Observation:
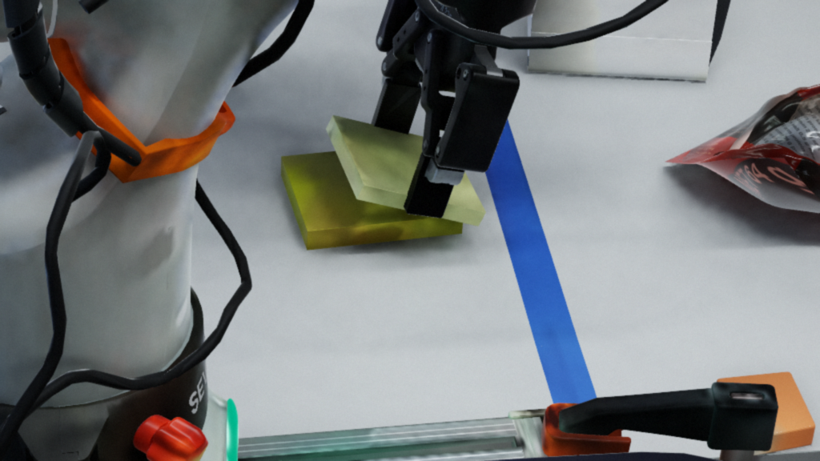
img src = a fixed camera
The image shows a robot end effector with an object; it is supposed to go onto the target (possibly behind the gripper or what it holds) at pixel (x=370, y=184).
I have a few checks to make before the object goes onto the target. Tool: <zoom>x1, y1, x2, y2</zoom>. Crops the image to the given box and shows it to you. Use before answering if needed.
<zoom>210, 0, 630, 420</zoom>
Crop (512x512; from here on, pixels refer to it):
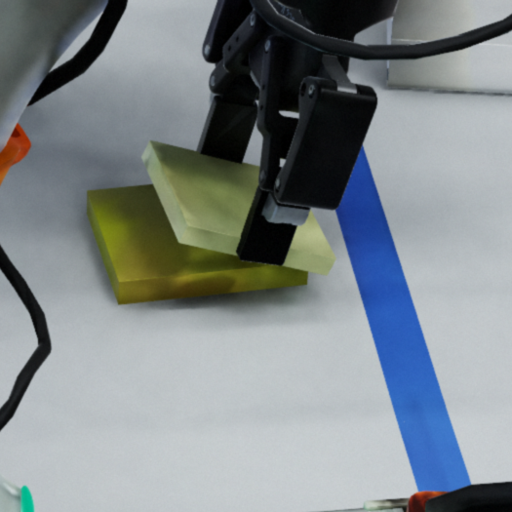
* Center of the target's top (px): x=196, y=225
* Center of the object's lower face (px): x=233, y=215
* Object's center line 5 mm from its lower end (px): x=237, y=206
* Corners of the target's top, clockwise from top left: x=85, y=189, x=269, y=171, x=310, y=261, x=118, y=282
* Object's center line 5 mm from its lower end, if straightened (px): x=233, y=207
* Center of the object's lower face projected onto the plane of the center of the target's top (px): x=231, y=245

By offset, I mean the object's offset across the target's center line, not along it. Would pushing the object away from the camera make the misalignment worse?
No

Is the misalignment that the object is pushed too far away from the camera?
No

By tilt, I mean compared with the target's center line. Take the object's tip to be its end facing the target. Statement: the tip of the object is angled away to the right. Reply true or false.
false

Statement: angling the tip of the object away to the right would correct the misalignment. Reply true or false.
true

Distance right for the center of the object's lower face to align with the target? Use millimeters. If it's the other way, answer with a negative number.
-17.0

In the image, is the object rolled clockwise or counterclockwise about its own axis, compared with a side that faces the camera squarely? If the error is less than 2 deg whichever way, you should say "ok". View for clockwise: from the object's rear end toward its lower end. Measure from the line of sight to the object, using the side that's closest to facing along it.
Counterclockwise

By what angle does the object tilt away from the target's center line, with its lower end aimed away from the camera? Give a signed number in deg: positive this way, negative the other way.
-8.0

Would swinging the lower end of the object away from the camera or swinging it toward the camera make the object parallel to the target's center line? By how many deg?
Away, 8.0 deg

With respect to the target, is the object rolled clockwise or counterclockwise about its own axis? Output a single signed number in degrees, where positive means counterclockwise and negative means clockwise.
0.4
